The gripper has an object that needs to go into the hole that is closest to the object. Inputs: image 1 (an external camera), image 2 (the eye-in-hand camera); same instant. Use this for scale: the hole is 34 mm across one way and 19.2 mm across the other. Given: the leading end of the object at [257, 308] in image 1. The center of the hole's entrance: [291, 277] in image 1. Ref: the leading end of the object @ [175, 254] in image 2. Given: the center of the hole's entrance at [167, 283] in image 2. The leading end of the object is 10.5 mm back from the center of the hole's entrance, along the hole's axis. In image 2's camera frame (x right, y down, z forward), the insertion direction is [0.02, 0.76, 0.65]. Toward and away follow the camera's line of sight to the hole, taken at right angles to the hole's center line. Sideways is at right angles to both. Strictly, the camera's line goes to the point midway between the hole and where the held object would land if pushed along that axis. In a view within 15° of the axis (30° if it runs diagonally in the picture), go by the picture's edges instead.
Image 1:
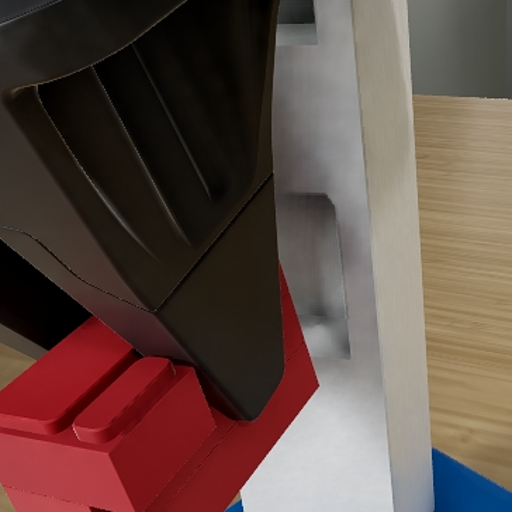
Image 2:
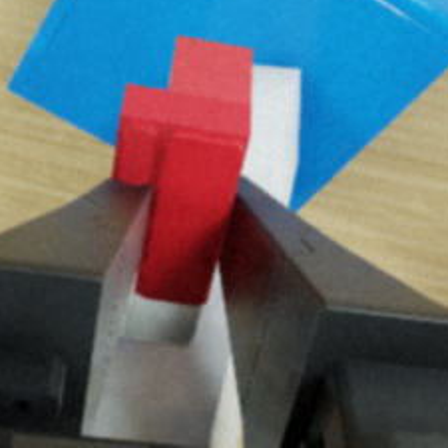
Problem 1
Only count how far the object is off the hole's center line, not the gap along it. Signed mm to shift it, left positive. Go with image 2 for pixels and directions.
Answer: 2.5 mm
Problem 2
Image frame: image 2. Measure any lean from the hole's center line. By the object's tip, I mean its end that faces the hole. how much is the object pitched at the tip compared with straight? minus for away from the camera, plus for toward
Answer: -1.7°
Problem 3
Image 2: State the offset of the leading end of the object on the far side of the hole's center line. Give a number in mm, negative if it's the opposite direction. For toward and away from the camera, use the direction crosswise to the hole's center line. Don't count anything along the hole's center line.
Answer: -0.8
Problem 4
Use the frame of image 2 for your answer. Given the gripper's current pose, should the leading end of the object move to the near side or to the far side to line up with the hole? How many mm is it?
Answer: far side, 0.8 mm
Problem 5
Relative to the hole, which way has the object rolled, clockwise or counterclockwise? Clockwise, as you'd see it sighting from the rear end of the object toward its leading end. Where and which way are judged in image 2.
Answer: counterclockwise
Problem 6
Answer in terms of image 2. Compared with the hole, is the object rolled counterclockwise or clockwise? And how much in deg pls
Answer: counterclockwise, 9.2°
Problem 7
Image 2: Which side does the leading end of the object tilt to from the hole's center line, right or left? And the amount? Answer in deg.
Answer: left, 11.9°
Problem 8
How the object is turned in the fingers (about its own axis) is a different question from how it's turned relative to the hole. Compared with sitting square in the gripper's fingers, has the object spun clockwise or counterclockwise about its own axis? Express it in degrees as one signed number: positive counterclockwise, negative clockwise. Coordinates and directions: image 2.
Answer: -2.1
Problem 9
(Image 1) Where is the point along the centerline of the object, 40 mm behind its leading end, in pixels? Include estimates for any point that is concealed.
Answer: [97, 474]
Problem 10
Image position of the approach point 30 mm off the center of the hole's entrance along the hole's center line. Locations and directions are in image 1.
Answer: [227, 381]
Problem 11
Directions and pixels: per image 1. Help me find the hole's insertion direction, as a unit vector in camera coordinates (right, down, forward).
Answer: [0.25, -0.47, 0.85]
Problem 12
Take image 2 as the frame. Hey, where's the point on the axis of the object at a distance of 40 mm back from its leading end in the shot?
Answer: [204, 117]
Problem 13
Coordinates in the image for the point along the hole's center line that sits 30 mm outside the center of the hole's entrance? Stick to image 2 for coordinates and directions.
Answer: [157, 189]
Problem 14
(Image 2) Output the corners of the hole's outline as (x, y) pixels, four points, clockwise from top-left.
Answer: [146, 227], [222, 237], [190, 347], [106, 334]
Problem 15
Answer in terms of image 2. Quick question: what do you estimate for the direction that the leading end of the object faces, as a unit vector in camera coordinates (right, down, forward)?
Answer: [-0.19, 0.74, 0.64]
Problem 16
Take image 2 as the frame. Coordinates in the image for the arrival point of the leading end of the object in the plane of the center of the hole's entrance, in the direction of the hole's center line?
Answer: [178, 285]
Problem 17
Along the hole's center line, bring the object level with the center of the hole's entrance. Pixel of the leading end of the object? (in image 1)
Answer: [277, 276]
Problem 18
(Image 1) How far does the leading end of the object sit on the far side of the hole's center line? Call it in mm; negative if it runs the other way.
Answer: 1.4
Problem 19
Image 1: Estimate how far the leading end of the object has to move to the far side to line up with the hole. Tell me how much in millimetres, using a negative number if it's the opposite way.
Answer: -1.4
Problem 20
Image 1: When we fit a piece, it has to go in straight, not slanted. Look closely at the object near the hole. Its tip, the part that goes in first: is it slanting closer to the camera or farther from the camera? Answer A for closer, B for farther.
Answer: A
